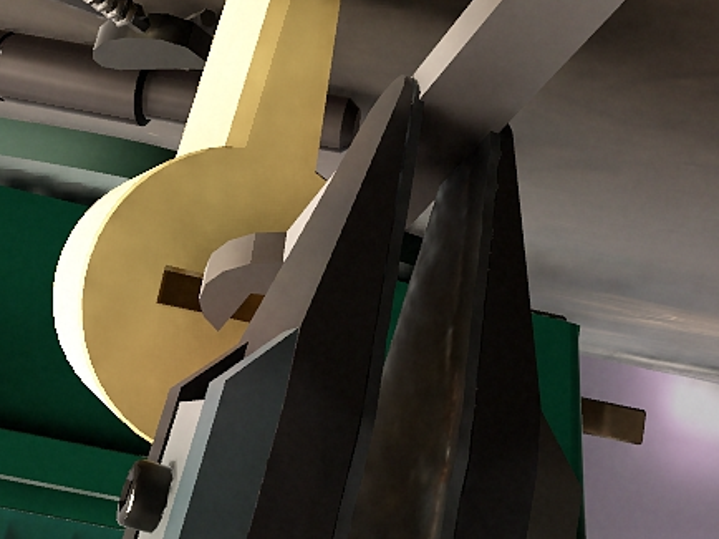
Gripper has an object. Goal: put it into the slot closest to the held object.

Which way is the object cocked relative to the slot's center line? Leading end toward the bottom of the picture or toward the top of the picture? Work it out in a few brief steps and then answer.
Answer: Leading end at (258, 328)
50 mm back along its center line: (450, 109)
If it were straight, that would be at (425, 365)
The difference has a component of 264.2 px toward the top of the picture
At about 10.67 px/mm, that's 264.2 / 10.67 = 24.8 mm
Its rear end leans asin(24.8 / 50) = 30° that way, so its leading end points toward the bottom of the picture
So: down
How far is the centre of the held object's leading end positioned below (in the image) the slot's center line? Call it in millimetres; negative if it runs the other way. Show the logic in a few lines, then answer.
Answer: Leading end at (258, 328), slot at (239, 301)
Gap along the axis ≈ 3.0 mm
Pushed straight in, it lands at (252, 327)
Its miss has a component of 24.0 px toward the bottom of the picture
Scale that way ≈ 7.33 px/mm
Offset = 24.0 / 7.33 = 3.3 mm
So: 3.3
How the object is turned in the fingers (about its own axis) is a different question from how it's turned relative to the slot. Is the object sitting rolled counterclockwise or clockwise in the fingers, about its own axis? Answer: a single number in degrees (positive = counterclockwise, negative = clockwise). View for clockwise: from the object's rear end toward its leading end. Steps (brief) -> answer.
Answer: Across its leading end, its midline runs from (208, 313) to (306, 344)
Square in the fingers, that would run from (209, 312) to (306, 345)
So it's rolled about 1° counterclockwise
So: 1
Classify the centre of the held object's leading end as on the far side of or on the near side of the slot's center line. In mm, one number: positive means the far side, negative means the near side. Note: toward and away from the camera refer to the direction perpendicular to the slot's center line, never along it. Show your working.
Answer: Leading end at (258, 328), slot at (239, 301)
Gap along the axis ≈ 3.0 mm
Pushed straight in, it lands at (252, 327)
Its miss has a component of 17.1 px to the far side
Scale that way ≈ 6.91 px/mm
Offset = 17.1 / 6.91 = 2.5 mm
So: 2.5
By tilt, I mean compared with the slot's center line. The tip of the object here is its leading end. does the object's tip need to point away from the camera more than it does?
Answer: yes
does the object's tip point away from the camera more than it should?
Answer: no
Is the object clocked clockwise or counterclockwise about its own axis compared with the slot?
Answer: clockwise
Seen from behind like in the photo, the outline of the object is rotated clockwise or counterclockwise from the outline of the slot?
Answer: clockwise
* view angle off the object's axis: 35°
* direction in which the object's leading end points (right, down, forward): [-0.44, 0.57, 0.69]
